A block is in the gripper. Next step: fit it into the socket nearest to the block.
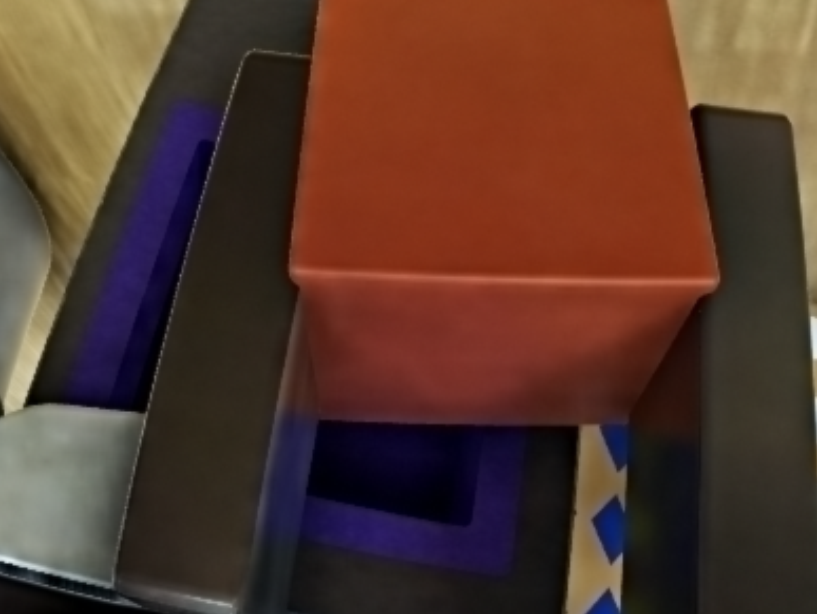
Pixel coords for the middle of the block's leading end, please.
(469, 287)
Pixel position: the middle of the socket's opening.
(320, 321)
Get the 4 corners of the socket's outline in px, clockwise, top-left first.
(199, 138), (511, 216), (471, 528), (96, 439)
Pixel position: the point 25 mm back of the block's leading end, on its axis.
(503, 107)
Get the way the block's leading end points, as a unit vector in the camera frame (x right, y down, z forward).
[-0.11, 0.64, 0.76]
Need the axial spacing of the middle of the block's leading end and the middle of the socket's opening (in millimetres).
2 mm
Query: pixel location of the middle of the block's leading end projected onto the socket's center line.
(323, 309)
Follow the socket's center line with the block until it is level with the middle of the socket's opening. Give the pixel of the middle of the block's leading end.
(463, 299)
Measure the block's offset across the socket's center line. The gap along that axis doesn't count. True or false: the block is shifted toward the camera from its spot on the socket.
False
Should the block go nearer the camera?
Yes
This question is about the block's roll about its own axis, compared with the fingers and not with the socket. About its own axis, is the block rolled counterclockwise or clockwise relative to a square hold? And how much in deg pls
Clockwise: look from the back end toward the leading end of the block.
counterclockwise, 5.7 deg
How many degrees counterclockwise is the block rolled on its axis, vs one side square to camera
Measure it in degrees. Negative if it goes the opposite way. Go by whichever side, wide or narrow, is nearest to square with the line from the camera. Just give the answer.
10.2
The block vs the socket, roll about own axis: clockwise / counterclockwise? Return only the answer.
counterclockwise
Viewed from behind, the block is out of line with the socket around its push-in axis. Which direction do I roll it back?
Clockwise
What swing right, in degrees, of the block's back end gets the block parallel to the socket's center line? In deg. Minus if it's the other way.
7.6
